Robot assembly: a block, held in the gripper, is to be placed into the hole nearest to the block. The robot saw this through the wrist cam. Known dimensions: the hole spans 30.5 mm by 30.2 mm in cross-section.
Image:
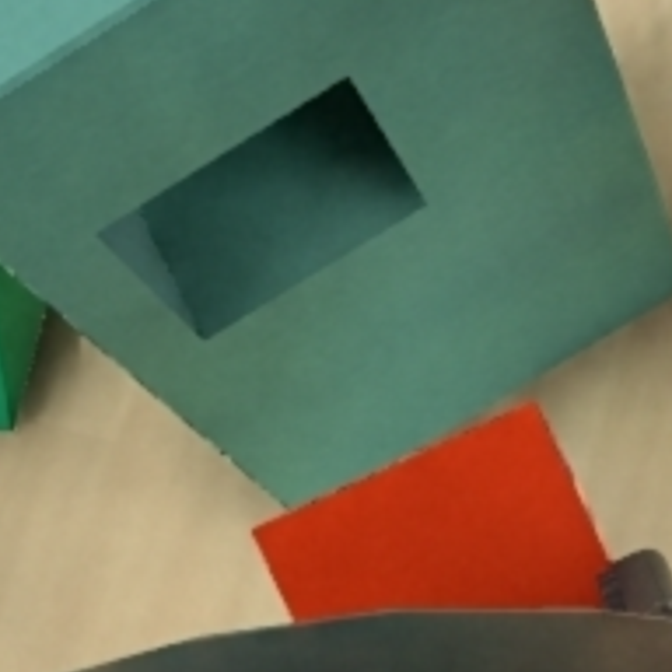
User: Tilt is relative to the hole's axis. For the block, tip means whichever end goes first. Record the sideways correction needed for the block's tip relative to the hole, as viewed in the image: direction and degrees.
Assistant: Left, 6.0°
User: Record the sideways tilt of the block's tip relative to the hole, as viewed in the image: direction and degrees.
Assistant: Right, 6.0°
